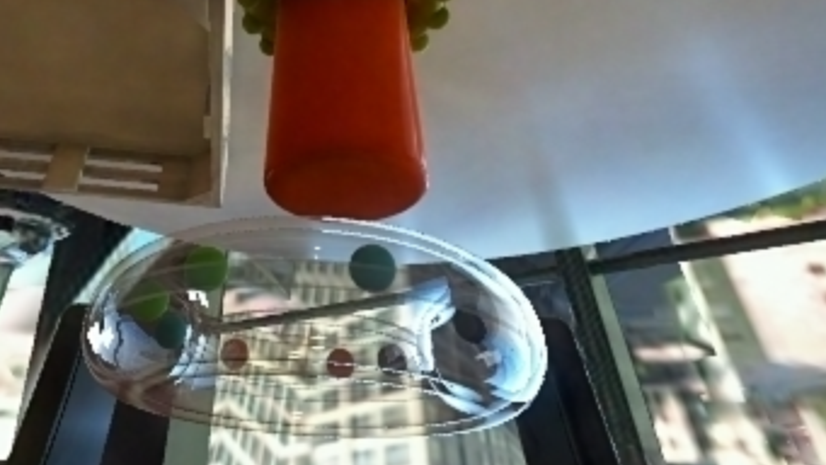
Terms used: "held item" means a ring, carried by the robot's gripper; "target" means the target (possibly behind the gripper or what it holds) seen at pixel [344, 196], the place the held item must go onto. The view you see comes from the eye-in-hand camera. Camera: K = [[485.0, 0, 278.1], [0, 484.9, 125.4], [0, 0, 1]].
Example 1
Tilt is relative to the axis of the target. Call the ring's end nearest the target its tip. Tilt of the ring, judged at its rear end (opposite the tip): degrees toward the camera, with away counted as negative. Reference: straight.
5°

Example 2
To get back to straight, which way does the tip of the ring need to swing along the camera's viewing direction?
Toward the camera

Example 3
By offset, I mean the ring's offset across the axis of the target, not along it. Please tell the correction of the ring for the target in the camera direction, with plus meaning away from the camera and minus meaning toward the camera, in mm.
+4 mm

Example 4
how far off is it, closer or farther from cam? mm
closer, 4 mm

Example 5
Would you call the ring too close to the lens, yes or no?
Yes

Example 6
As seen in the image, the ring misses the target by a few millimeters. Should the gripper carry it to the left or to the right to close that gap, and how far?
To the right, 8 mm
